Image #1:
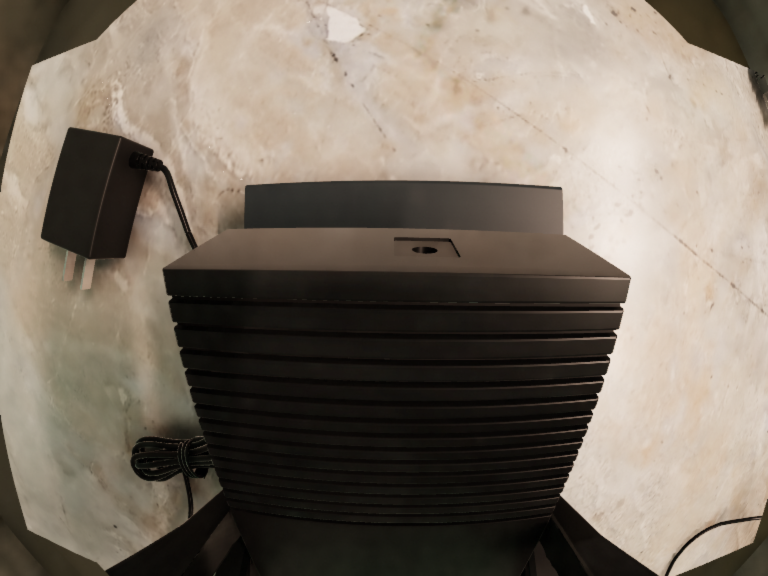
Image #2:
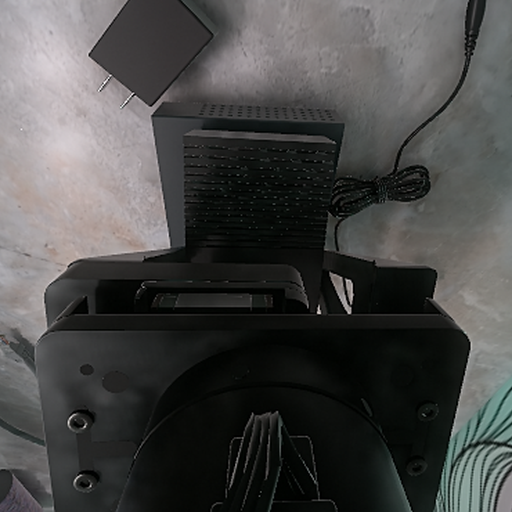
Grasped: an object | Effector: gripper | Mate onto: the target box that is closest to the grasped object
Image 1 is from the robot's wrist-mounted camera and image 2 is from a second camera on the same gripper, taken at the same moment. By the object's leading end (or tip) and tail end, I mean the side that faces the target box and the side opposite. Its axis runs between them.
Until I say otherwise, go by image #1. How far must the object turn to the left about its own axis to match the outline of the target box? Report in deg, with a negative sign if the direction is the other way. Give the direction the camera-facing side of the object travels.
0.8
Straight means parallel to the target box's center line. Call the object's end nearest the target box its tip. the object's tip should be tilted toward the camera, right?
no
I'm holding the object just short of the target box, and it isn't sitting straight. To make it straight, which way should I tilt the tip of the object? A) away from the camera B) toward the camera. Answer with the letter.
A
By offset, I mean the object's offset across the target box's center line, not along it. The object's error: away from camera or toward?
Away from the camera.
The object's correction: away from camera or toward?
Toward the camera.
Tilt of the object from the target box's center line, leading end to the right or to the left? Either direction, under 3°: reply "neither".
neither
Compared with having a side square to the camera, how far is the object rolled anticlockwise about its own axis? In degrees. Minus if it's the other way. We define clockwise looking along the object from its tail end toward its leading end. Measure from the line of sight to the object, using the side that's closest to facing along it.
-0.5
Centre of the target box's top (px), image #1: (403, 432)
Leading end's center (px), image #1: (390, 486)
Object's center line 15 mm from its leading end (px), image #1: (390, 529)
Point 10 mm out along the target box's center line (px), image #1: (404, 447)
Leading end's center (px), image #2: (254, 255)
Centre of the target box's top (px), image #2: (247, 236)
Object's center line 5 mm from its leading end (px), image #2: (254, 259)
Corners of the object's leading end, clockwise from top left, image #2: (194, 129), (323, 136), (301, 354), (195, 355)
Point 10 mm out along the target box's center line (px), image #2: (247, 247)
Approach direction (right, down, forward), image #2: [-0.05, -0.52, 0.85]
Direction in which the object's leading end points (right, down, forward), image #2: [-0.08, -0.26, 0.96]
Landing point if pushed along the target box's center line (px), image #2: (254, 229)
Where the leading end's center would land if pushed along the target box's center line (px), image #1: (391, 449)
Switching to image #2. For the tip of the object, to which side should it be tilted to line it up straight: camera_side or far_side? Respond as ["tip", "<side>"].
["tip", "camera_side"]
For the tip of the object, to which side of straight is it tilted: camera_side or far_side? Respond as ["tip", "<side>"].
["tip", "far_side"]
